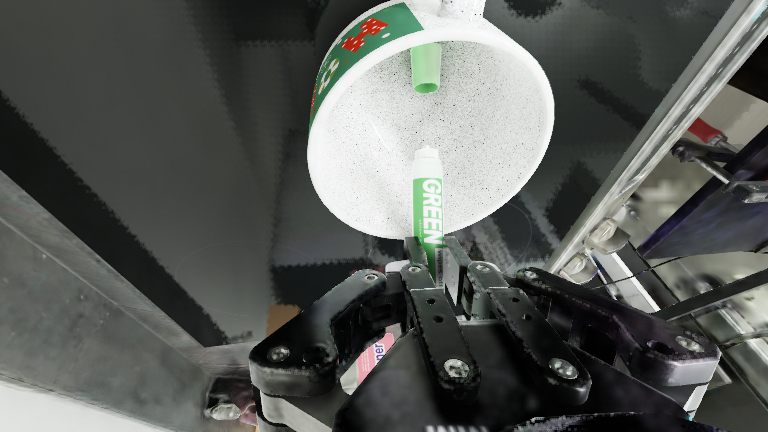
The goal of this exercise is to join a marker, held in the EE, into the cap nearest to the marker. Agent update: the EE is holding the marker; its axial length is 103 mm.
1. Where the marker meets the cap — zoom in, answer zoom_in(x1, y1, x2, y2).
zoom_in(310, 20, 520, 230)
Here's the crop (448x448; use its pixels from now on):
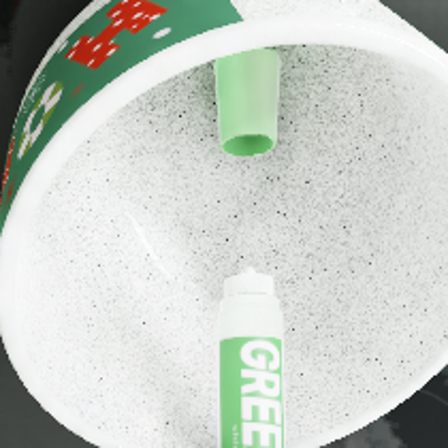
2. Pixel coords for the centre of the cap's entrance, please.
[247, 145]
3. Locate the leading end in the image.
[248, 267]
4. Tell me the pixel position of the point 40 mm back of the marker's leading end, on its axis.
[250, 411]
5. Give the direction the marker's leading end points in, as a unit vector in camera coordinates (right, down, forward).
[0.00, -1.00, 0.08]
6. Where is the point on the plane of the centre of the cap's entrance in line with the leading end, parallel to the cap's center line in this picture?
[247, 138]
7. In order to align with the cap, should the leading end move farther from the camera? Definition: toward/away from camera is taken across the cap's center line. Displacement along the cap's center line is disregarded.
Yes
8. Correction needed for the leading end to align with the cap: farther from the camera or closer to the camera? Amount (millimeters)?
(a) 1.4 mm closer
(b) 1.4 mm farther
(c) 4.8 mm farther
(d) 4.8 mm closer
c
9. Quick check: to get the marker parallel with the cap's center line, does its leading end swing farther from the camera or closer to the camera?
Closer
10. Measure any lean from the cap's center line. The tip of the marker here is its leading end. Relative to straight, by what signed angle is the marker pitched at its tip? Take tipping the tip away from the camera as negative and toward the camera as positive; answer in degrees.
-5°
